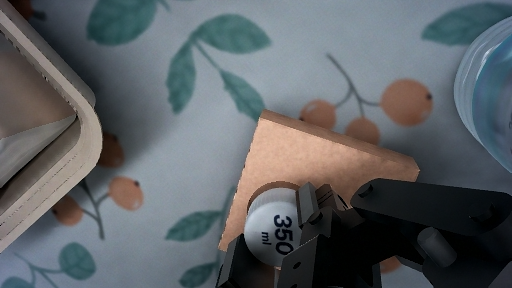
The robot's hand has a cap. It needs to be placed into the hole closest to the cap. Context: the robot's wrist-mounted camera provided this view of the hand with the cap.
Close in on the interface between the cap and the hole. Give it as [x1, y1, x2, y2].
[230, 80, 390, 240]
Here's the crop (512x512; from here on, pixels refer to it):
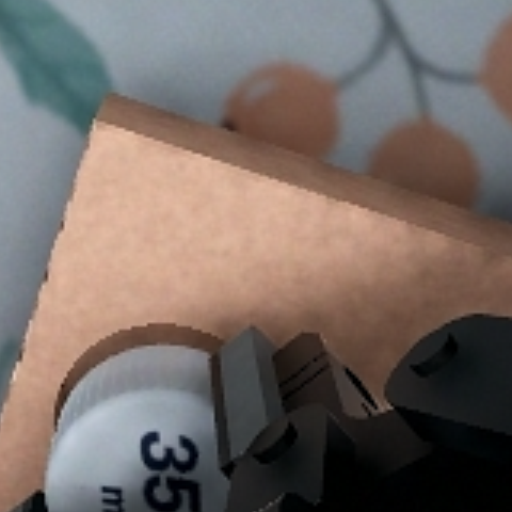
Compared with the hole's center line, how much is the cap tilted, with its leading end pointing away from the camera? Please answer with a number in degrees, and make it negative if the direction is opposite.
+1
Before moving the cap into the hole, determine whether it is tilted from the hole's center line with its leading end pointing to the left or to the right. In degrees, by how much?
left, 1°
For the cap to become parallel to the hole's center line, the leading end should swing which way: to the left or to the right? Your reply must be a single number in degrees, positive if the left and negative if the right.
-1
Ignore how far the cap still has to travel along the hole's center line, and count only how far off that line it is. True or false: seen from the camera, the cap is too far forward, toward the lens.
True
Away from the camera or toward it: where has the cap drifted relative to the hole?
Toward it
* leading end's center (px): (166, 447)
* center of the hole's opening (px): (165, 428)
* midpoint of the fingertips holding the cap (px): (175, 498)
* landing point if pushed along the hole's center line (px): (174, 403)
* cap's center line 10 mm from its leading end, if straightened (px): (161, 483)
